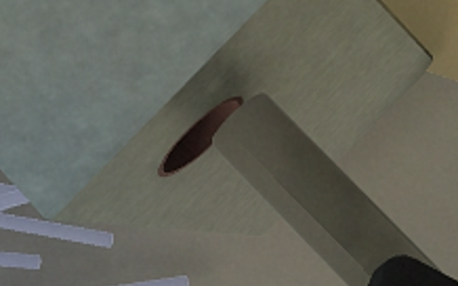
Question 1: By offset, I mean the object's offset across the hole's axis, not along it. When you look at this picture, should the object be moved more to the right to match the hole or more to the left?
left
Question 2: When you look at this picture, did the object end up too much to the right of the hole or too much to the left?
right
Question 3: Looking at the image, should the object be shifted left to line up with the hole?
Yes
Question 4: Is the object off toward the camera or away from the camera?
toward the camera
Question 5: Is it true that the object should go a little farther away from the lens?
Yes
